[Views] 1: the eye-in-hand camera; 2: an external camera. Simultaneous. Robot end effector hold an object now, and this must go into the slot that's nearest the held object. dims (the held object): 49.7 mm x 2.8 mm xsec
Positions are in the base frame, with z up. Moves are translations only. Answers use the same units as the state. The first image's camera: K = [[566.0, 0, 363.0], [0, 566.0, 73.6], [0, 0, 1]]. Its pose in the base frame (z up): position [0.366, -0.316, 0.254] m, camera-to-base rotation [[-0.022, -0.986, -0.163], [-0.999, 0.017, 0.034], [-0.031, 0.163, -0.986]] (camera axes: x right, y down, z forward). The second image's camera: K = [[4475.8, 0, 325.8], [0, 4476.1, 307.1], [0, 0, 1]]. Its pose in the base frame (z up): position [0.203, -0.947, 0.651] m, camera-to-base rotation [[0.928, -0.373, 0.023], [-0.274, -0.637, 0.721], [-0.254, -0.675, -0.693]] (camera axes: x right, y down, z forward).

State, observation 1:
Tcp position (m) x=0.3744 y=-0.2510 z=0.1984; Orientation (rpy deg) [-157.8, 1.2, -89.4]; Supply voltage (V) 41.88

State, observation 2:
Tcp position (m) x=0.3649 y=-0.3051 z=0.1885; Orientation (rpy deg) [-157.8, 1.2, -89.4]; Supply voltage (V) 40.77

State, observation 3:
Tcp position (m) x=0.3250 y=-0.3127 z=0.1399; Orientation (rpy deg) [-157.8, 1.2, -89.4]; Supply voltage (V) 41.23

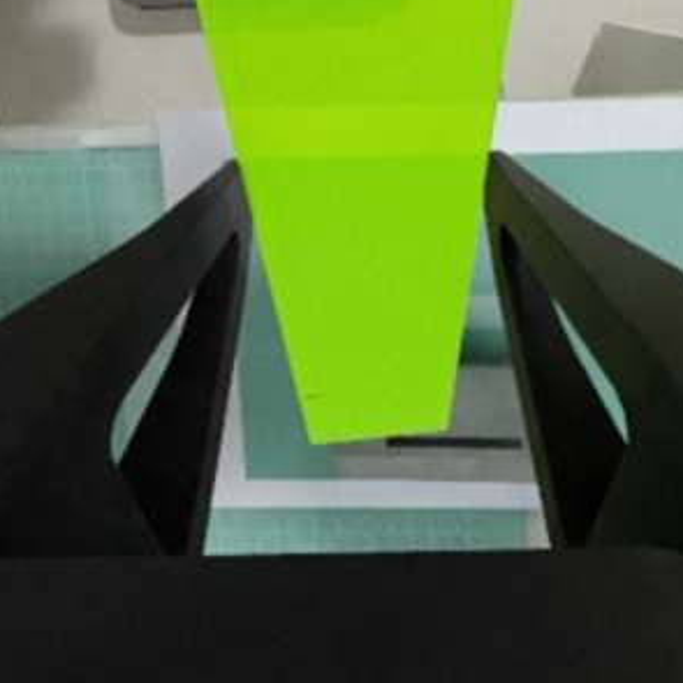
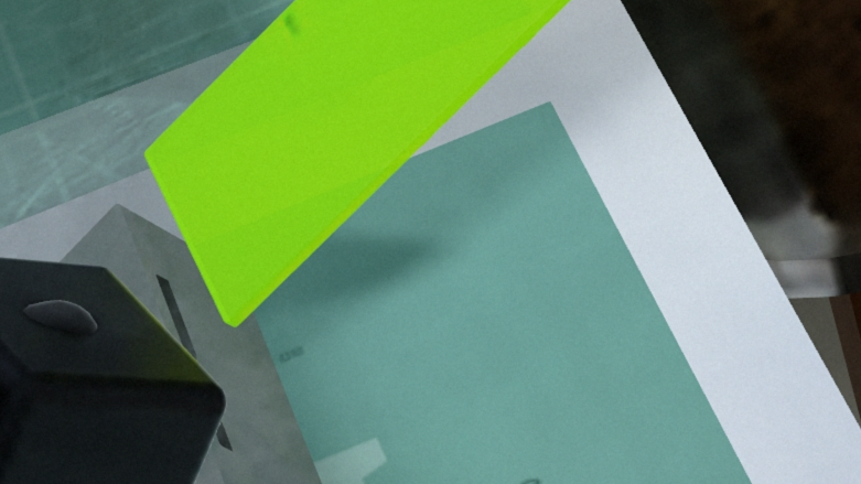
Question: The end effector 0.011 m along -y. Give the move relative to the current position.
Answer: x=0.0000 y=-0.0110 z=0.0000
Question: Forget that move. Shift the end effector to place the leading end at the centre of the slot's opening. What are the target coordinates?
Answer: x=0.3176 y=-0.3402 z=0.1357
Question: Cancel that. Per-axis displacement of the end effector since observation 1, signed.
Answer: x=-0.0494 y=-0.0617 z=-0.0585
